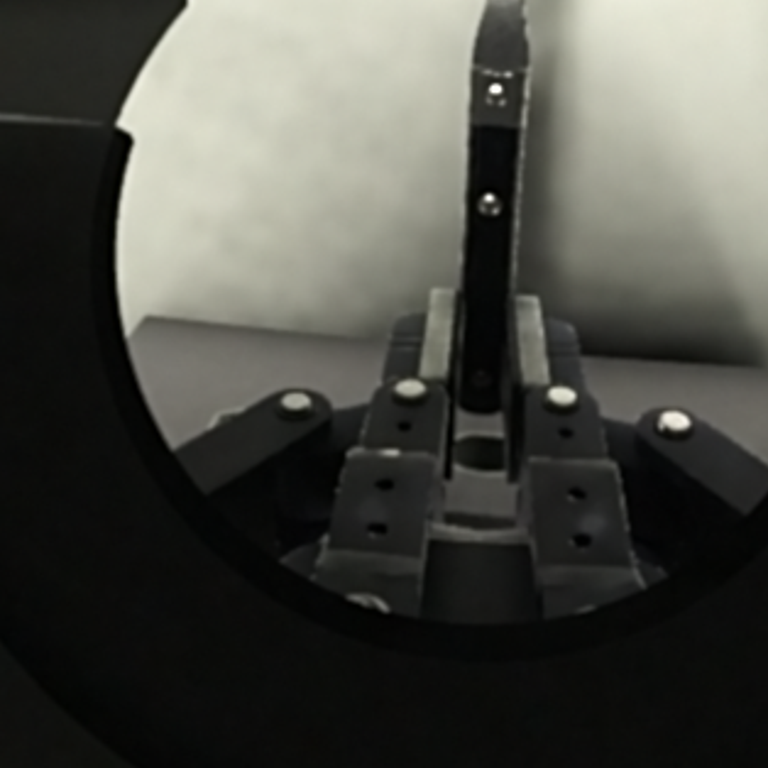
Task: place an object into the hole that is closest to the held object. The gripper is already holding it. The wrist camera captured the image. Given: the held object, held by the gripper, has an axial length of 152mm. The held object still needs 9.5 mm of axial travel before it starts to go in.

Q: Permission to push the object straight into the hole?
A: No. Move the object 0.0018 m right and 0.0022 m toward the camera. Then slide it straight in.
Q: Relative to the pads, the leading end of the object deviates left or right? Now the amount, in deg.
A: 0°
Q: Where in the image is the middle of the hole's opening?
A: [486, 453]
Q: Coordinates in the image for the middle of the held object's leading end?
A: [480, 413]
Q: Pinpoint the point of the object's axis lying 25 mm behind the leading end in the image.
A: [485, 316]
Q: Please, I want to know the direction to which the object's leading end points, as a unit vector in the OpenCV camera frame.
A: [-0.07, 0.91, 0.40]
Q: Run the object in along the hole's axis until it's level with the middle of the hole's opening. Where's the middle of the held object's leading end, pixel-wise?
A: [478, 447]
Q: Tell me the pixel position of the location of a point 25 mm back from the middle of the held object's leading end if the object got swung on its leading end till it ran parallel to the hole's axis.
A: [484, 316]
